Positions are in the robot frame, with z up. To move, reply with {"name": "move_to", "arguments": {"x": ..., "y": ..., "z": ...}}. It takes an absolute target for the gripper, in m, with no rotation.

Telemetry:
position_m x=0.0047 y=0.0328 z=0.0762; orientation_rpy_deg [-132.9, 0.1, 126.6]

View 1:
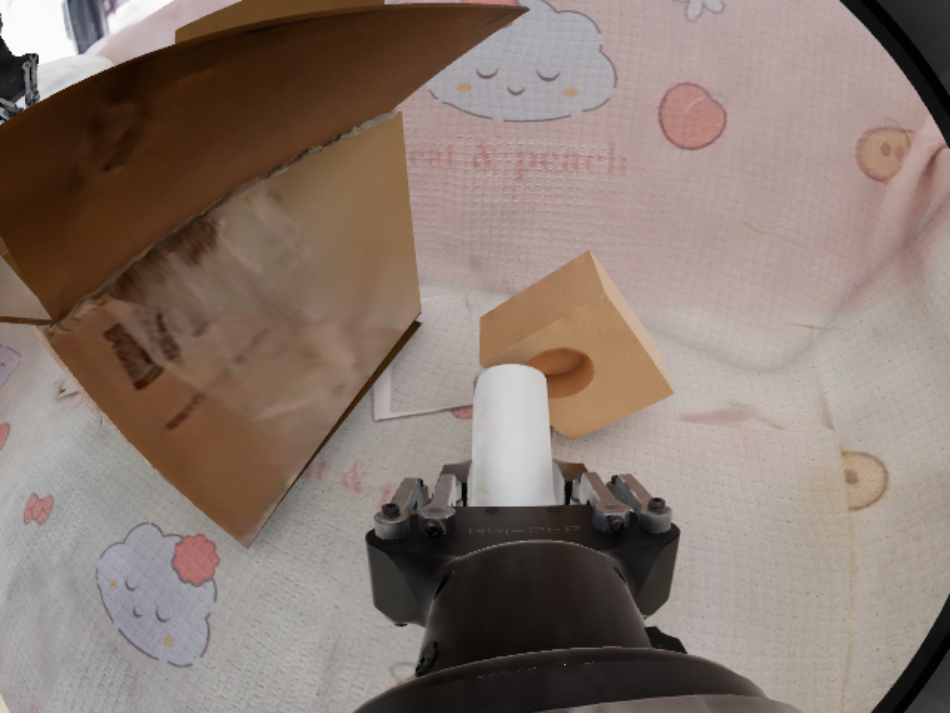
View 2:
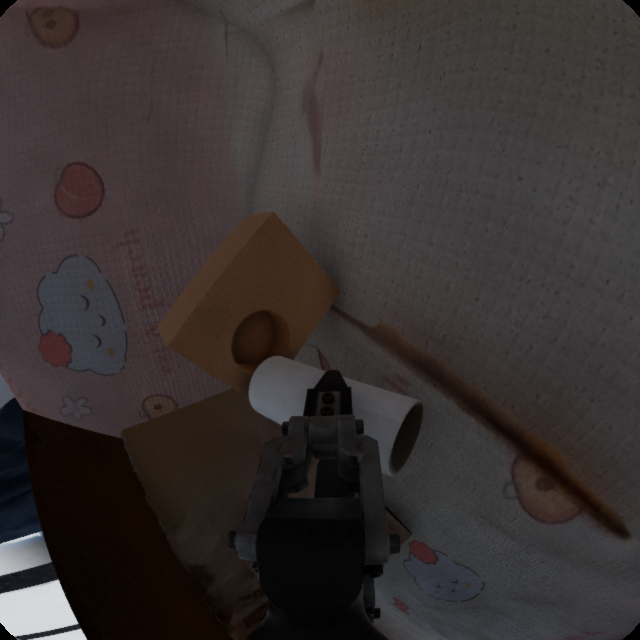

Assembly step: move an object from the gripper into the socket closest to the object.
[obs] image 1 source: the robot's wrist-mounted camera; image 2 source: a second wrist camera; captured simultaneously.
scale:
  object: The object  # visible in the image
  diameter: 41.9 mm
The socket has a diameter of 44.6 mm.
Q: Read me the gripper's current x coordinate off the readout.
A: 0.0047 m
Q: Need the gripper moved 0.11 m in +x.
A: {"name": "move_to", "arguments": {"x": 0.1147, "y": 0.0328, "z": 0.0762}}
